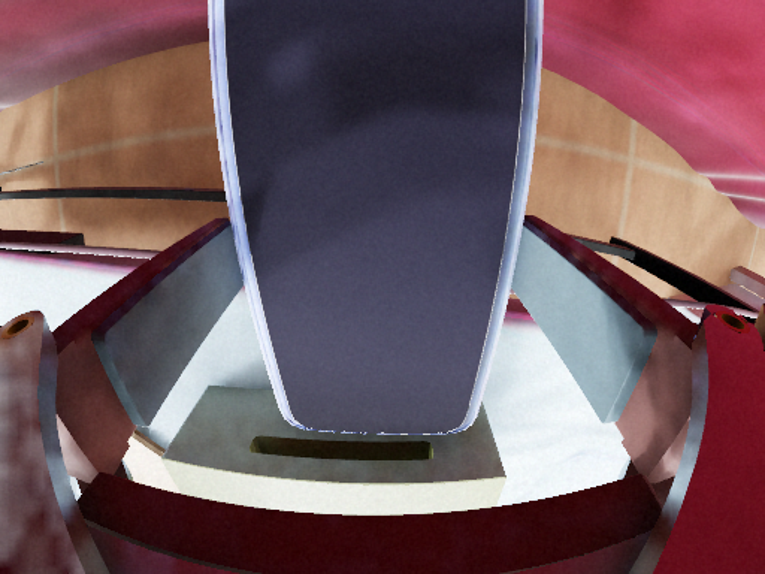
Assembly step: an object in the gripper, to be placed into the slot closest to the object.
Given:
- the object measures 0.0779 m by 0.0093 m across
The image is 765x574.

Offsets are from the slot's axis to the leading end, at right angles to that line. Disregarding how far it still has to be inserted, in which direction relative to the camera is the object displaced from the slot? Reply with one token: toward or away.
away
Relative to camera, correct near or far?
Near
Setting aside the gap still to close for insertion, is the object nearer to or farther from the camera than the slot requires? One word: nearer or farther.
farther
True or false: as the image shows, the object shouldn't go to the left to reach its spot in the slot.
False
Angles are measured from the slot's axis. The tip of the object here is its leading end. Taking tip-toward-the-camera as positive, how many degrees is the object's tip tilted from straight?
-11 degrees
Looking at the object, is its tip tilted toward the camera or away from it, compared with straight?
away
